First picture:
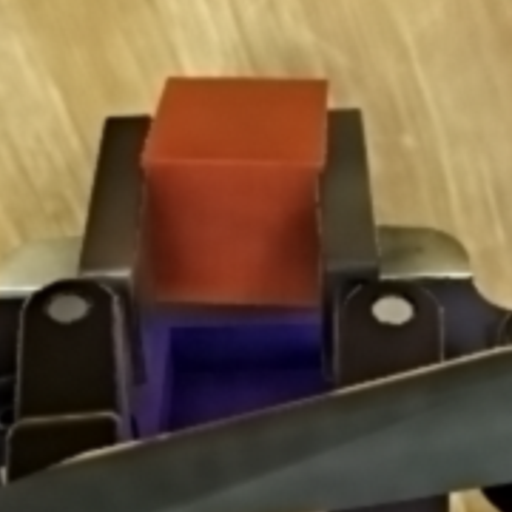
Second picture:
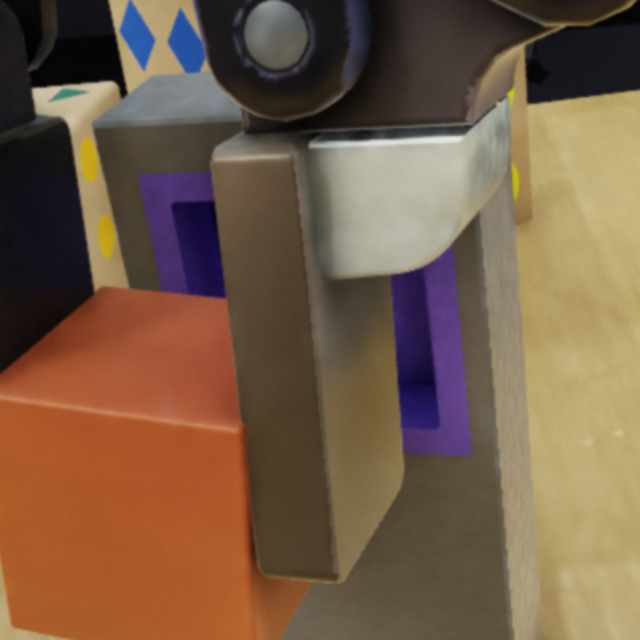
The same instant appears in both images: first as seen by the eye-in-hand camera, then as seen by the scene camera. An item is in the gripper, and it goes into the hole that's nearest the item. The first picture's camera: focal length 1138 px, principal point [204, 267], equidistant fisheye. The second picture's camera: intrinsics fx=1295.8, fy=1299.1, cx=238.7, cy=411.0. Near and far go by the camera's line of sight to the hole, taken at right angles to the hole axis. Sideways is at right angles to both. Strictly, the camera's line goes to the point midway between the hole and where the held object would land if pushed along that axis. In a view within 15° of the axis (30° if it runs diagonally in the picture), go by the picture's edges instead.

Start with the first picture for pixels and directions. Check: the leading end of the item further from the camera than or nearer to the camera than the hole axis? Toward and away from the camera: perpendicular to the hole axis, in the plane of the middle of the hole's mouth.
Nearer

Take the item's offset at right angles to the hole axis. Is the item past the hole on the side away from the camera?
No

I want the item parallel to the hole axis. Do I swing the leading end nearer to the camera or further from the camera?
Nearer

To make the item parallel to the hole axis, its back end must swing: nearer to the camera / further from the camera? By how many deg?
Further, 4 degrees

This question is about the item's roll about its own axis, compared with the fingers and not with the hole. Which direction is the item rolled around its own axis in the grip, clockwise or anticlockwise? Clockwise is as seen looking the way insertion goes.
Clockwise

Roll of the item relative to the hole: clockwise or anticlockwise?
Clockwise

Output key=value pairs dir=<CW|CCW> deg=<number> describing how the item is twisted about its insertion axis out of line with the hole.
dir=CW deg=5
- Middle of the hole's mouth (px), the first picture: [250, 375]
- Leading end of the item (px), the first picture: [245, 255]
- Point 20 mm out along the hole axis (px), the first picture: [246, 278]
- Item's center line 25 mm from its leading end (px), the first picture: [239, 116]
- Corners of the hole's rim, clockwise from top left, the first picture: [169, 327], [332, 322], [342, 429], [158, 434]
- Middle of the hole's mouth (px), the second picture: [306, 316]
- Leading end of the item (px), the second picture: [223, 409]
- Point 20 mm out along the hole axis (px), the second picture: [248, 401]
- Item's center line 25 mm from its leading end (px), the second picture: [115, 538]
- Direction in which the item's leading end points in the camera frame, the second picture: [0.37, -0.45, 0.81]
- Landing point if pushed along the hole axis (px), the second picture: [303, 297]
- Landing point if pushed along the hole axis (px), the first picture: [250, 384]

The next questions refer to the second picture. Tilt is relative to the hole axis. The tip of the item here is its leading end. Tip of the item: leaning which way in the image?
Right
